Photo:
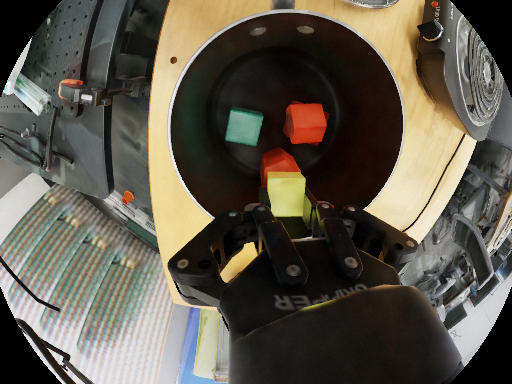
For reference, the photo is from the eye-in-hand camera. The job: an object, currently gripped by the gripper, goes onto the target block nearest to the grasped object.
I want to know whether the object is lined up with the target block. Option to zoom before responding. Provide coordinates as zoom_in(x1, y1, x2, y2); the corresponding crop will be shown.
zoom_in(230, 130, 330, 230)
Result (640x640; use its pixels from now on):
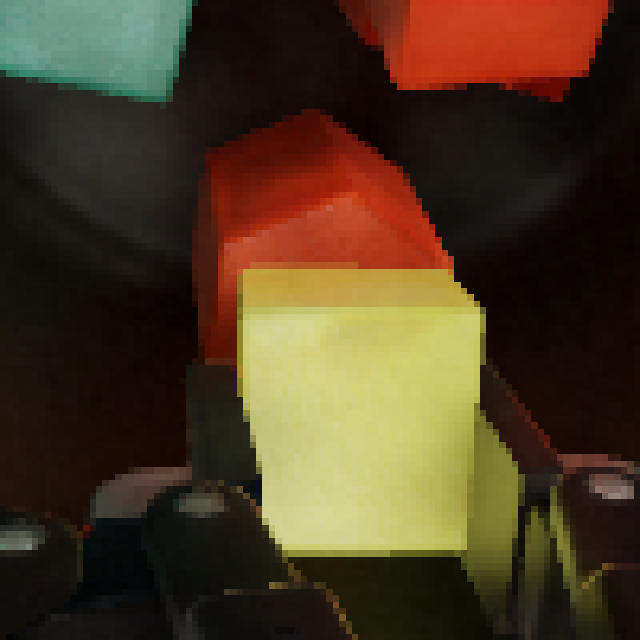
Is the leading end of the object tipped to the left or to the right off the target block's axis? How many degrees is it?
0°
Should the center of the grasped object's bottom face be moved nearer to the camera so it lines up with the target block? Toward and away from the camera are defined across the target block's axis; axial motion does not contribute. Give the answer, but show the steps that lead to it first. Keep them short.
Leading end at [342, 375], target block at [328, 317]
Gap along the axis ≈ 13.1 mm
Pushed straight on, it lands at [329, 332]
Its miss has a component of 15.0 px further from the camera
Scale that way ≈ 5.55 px/mm
Offset = 15.0 / 5.55 = 2.7 mm
Answer: yes
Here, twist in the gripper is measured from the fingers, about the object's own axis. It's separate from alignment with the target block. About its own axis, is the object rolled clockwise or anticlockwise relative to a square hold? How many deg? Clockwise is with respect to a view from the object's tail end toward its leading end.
anticlockwise, 1°
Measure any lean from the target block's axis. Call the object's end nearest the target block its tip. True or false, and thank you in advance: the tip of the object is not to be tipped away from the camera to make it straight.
True
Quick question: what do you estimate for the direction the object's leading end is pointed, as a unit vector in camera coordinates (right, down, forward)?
[0.06, -0.29, 0.96]
